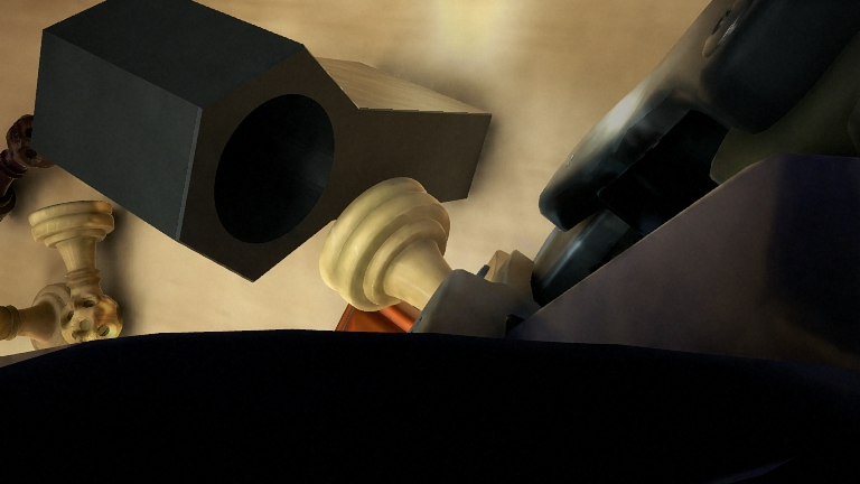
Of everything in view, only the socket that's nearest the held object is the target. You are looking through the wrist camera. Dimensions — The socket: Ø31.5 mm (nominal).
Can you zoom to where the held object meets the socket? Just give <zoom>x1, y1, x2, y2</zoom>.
<zoom>170, 0, 590, 420</zoom>
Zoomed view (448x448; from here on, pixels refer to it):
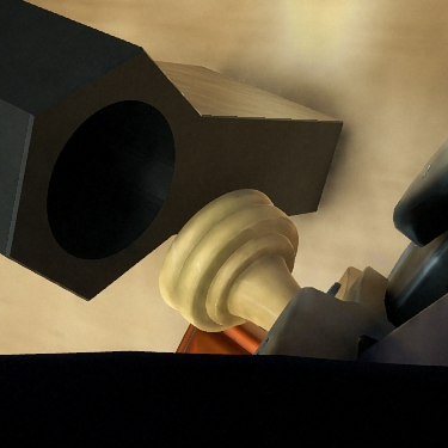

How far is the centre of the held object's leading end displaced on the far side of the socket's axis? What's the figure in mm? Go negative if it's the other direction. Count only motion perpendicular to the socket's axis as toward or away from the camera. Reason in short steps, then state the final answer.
Leading end at (217, 249), socket at (115, 182)
Gap along the axis ≈ 14.7 mm
Pushed straight in, it lands at (164, 221)
Its miss has a component of 61.2 px further from the camera
Scale that way ≈ 3.25 px/mm
Offset = 61.2 / 3.25 = 18.8 mm
=> 18.8

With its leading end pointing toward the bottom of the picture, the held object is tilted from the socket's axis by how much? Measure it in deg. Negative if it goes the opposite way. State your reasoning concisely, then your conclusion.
Leading end at (217, 249)
10 mm back along its center line: (250, 279)
If it were straight, that would be at (256, 270)
The difference has a component of 10.6 px toward the bottom of the picture
At about 5.22 px/mm, that's 10.6 / 5.22 = 2.0 mm
Its rear end leans asin(2.0 / 10) = 12° that way, so its leading end points toward the top of the picture
=> -12

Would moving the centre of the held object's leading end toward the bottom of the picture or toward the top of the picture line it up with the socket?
Up
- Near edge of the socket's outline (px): (60, 152)
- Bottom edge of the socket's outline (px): (76, 257)
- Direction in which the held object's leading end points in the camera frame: [-0.66, -0.57, 0.49]
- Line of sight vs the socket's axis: 49°
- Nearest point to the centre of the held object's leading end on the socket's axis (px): (172, 211)
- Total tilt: 12°
